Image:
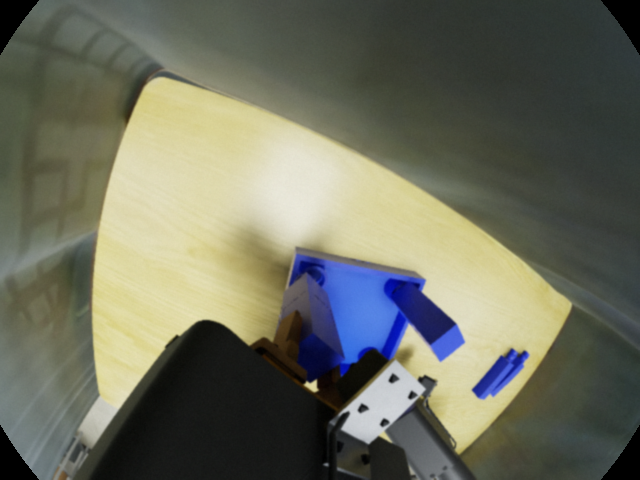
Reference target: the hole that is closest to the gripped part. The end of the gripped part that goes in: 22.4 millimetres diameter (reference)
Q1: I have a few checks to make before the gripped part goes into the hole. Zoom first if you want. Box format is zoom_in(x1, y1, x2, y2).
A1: zoom_in(270, 250, 370, 350)
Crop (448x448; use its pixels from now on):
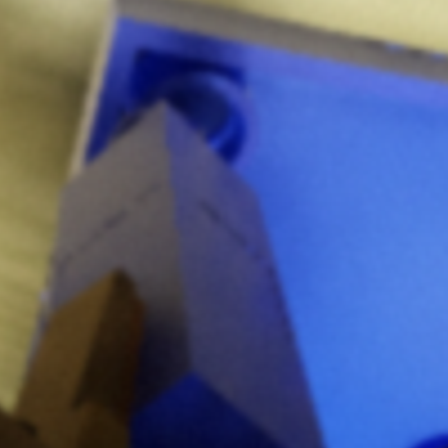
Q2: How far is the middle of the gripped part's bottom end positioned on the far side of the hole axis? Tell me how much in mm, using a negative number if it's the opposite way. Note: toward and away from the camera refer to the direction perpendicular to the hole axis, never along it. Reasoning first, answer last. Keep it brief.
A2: Leading end at (155, 145), hole at (195, 133)
Gap along the axis ≈ 8.3 mm
Pushed straight in, it lands at (153, 132)
Its miss has a component of 10.5 px closer to the camera
Scale that way ≈ 3.85 px/mm
Offset = 10.5 / 3.85 = 2.7 mm
Answer: -2.7
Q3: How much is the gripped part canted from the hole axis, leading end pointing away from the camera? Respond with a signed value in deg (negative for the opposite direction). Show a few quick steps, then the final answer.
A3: Leading end at (155, 145)
50 mm back along its center line: (163, 246)
If it were straight, that would be at (172, 246)
The difference has a component of 1.7 px closer to the camera
At about 4.58 px/mm, that's 1.7 / 4.58 = 0.4 mm
Its back end leans asin(0.4 / 50) = 0° that way
Answer: 0
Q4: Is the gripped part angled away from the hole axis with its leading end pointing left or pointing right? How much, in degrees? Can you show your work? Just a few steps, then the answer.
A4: Leading end at (155, 145)
50 mm back along its center line: (163, 246)
If it were straight, that would be at (172, 246)
The difference has a component of 9.1 px left
At about 5.24 px/mm, that's 9.1 / 5.24 = 1.7 mm
Its back end leans asin(1.7 / 50) = 2° that way, so its leading end points right
Answer: right, 2 degrees
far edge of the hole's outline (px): (204, 179)
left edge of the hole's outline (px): (144, 144)
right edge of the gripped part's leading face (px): (198, 136)
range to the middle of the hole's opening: 27.3 cm
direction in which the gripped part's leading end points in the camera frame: [-0.09, -0.23, 0.97]
